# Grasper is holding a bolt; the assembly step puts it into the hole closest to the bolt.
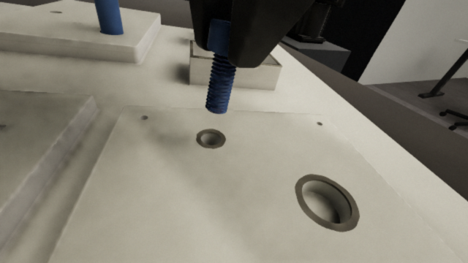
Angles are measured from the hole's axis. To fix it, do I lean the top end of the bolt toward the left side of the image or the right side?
Left side

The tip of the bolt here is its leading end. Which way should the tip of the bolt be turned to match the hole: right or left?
Right
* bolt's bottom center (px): [216, 108]
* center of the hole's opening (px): [211, 138]
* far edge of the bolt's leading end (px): [216, 103]
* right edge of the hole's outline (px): [221, 139]
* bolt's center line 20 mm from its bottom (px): [226, 53]
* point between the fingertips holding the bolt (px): [231, 59]
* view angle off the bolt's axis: 63 degrees
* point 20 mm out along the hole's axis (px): [216, 96]
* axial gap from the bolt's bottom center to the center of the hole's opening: 15.8 mm
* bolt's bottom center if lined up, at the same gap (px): [214, 106]
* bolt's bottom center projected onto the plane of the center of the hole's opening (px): [212, 140]
